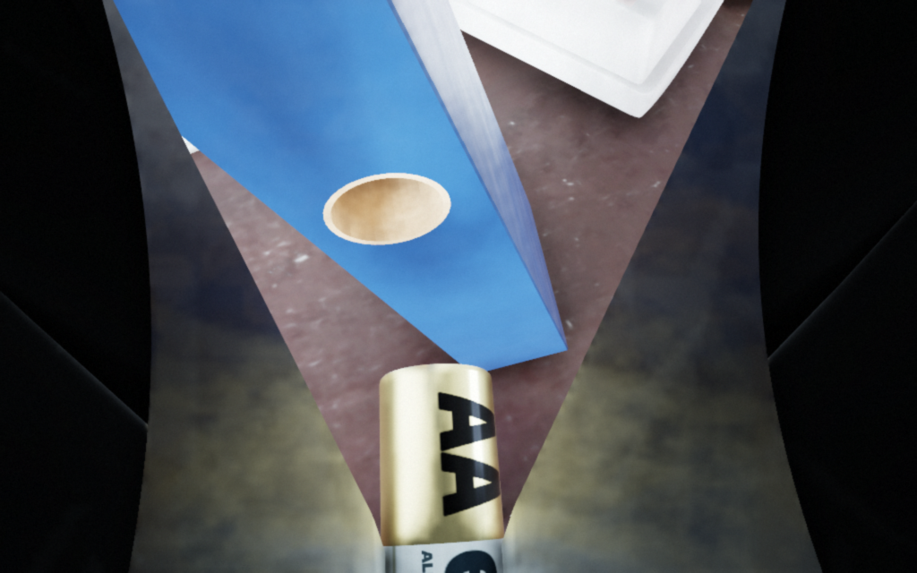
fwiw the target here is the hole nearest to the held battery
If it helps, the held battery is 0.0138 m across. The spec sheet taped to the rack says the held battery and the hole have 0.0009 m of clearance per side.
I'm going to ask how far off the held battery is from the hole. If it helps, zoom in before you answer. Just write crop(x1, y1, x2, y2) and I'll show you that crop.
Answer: crop(160, 23, 710, 573)
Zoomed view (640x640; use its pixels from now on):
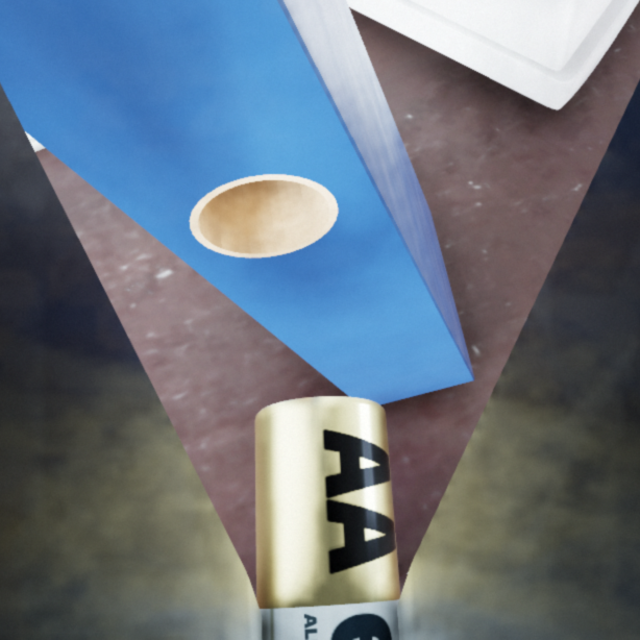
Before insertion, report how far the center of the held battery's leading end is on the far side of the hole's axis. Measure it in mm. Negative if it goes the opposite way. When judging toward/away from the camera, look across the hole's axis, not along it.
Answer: 1.6
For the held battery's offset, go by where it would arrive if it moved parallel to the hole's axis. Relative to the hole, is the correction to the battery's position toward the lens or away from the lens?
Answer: Toward the lens
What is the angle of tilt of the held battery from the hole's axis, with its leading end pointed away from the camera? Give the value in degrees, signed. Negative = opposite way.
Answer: -3
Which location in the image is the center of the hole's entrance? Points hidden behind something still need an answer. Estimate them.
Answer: (265, 219)
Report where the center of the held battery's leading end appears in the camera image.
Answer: (320, 411)
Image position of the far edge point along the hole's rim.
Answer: (271, 252)
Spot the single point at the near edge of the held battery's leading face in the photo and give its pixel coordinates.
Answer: (318, 394)
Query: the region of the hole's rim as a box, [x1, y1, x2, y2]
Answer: [198, 180, 329, 253]
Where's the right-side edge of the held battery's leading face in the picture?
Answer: (385, 407)
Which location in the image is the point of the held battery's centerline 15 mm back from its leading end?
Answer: (327, 561)
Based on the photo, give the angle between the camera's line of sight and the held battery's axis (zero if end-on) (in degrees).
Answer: 77°
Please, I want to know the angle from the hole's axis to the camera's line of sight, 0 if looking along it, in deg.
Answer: 57°
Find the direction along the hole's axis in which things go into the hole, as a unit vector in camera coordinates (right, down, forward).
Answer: [-0.17, -0.89, 0.42]
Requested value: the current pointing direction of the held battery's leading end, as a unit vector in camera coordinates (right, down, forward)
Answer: [-0.06, -0.93, 0.37]
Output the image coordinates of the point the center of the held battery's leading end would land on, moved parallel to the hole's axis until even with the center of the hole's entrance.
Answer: (290, 223)
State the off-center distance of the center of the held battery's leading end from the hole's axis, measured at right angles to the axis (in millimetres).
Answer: 3.3 mm
